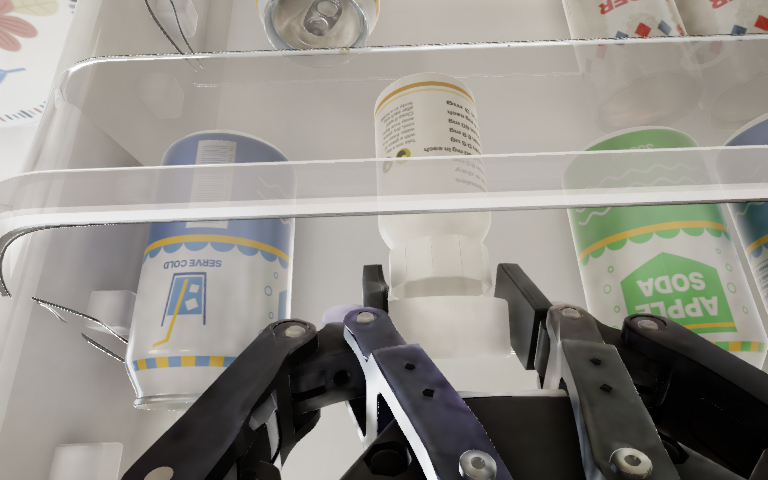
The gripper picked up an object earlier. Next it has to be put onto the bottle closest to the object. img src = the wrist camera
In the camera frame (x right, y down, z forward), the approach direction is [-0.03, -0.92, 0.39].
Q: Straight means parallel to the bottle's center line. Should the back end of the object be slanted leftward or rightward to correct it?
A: It should be slanted rightward.
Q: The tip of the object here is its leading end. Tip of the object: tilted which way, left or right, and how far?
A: 2° to the right
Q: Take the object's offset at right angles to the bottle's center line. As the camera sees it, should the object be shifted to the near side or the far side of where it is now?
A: the far side
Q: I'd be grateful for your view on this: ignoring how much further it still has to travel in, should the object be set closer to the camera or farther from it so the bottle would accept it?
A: farther
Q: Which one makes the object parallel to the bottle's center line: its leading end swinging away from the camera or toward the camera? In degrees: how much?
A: away, 8 deg
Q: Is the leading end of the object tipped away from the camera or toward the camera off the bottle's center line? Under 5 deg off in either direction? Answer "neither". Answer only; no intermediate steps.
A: toward
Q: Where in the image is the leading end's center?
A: (442, 303)
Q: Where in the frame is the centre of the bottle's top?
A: (440, 292)
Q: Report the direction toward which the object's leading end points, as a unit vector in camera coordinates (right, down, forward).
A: [-0.02, -0.97, 0.25]
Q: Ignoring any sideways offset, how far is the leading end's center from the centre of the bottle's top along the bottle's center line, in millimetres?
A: 7.0 mm
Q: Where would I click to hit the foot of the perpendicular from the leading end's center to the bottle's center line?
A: (441, 310)
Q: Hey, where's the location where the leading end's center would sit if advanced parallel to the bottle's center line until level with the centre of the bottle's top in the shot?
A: (440, 284)
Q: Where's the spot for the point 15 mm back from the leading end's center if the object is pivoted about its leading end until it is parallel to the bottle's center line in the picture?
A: (445, 347)
